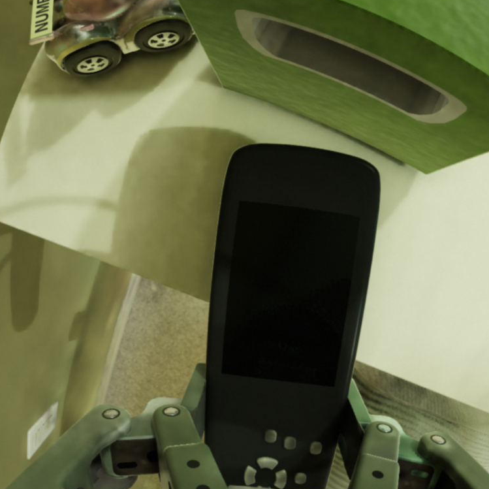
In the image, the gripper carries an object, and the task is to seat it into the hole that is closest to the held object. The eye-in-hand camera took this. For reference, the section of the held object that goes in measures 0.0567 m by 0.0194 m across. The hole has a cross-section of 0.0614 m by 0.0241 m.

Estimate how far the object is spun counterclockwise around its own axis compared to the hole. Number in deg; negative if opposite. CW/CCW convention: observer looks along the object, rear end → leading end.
-0.5
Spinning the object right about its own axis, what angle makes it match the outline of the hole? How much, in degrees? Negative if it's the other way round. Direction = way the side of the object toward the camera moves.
-0.5
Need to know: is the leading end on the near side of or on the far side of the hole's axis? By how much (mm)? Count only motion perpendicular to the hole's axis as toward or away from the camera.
far side, 29.2 mm
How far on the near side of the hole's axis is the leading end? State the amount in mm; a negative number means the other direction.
-29.2
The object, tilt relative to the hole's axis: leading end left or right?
left
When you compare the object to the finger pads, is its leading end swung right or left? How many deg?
left, 0.6 degrees
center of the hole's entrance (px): (347, 66)
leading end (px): (308, 148)
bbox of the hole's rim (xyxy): [252, 17, 448, 114]
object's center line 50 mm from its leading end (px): (290, 278)
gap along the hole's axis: 23.3 mm
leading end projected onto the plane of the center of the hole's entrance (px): (333, 97)
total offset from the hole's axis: 29.2 mm
